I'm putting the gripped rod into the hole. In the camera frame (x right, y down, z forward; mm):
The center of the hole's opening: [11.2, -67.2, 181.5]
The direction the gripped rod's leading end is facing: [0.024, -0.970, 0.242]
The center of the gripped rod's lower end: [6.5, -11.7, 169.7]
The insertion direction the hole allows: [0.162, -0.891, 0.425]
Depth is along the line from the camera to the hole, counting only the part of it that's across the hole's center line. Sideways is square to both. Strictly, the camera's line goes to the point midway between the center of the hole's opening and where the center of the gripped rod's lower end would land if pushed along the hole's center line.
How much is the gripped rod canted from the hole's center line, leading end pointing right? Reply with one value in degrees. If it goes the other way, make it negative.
-9
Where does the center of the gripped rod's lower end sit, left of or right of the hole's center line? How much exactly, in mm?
Right, 5.2 mm
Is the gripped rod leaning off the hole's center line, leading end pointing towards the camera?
Yes
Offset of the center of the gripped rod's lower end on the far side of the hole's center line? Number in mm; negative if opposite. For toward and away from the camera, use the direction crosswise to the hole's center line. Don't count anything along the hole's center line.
12.9
